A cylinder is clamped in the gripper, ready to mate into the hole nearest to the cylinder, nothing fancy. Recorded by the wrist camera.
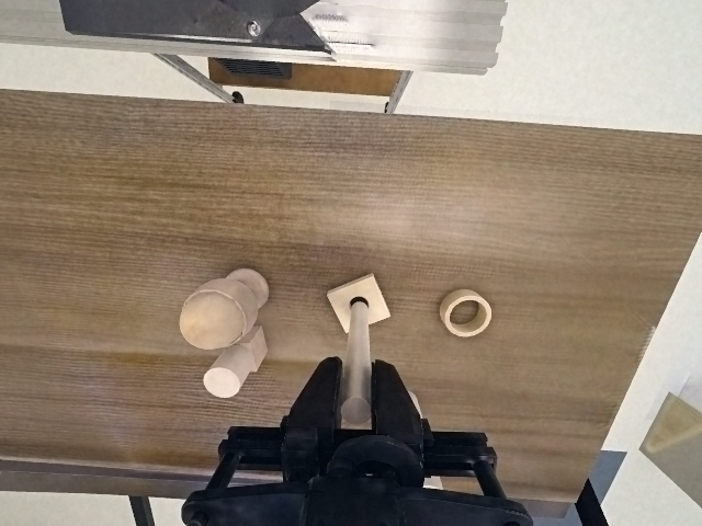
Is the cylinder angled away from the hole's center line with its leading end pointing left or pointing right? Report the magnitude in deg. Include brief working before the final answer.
Leading end at x=359, y=309
50 mm back along its center line: x=359, y=336
If it were straight, that would be at x=360, y=341
The difference has a component of 0.6 px left
At about 1.39 px/mm, that's 0.6 / 1.39 = 0.4 mm
Its back end leans asin(0.4 / 50) = 0° that way
=> 0 deg
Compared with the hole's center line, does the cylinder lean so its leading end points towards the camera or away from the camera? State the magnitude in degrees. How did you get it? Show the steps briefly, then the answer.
If it were straight, the cylinder would be seen about 27° from end-on
It's seen about 22° from end-on
Its back end leans 27 - 22 = 5° towards the camera, so its leading end points away from the camera
=> away, 5 deg
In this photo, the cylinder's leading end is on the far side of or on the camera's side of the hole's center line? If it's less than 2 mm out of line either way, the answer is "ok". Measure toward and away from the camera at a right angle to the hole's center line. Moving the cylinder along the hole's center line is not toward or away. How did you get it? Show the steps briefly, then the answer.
Leading end at x=359, y=309, hole at x=358, y=305
Gap along the axis ≈ 0.8 mm
Pushed straight in, it lands at x=359, y=308
Its miss has a component of 3.5 px away from the camera
Scale that way ≈ 1.0 px/mm
Offset = 3.5 / 1.0 = 3.5 mm
=> far side
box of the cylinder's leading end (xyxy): [351, 301, 367, 316]
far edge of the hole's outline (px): x=359, y=314
